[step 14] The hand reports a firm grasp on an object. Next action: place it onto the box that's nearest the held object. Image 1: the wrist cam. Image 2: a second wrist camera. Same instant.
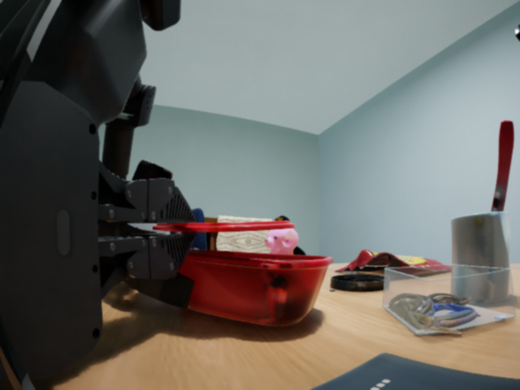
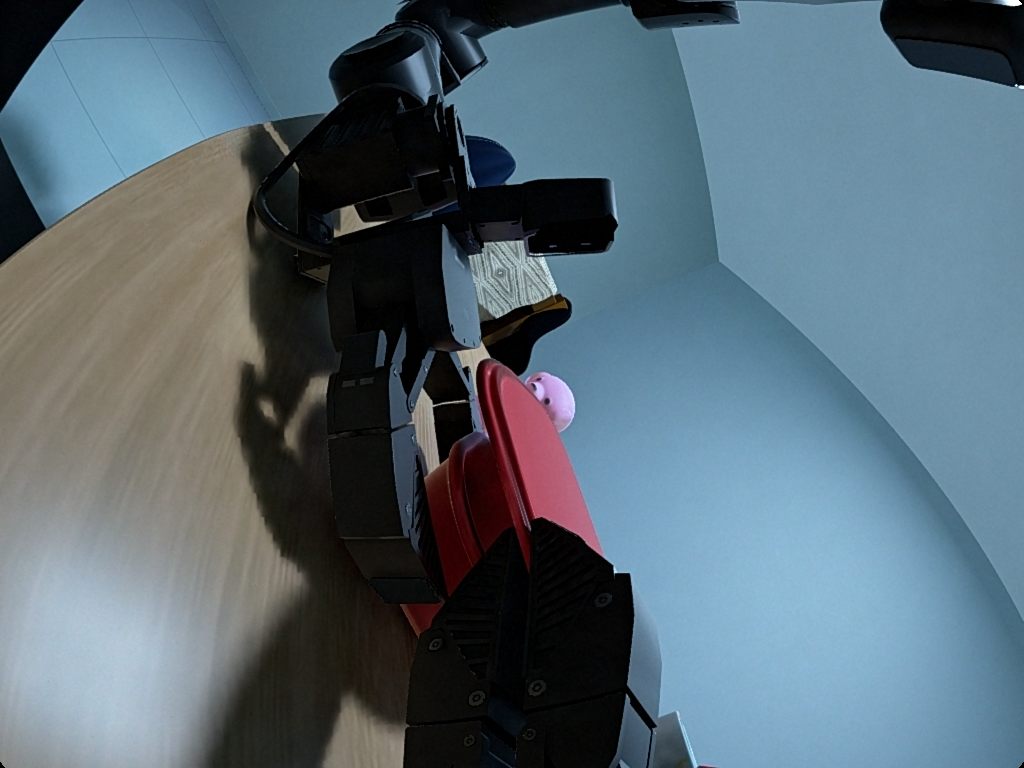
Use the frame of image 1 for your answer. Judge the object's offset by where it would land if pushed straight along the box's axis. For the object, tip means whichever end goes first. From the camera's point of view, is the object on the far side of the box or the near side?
The far side

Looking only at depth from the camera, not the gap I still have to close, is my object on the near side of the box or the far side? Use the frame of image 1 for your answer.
It's on the far side.

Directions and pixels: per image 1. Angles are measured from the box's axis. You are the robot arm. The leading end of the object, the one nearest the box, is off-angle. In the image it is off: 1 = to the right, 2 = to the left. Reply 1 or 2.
1

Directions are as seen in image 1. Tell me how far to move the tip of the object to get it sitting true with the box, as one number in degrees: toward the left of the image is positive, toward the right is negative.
5°

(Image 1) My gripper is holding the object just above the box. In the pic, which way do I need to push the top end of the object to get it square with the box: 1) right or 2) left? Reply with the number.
1

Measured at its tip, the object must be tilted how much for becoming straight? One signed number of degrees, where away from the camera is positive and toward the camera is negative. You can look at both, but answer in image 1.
-5°

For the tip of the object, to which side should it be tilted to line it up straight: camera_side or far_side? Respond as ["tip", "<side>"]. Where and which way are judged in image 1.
["tip", "camera_side"]

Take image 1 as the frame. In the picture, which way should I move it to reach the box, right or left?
right
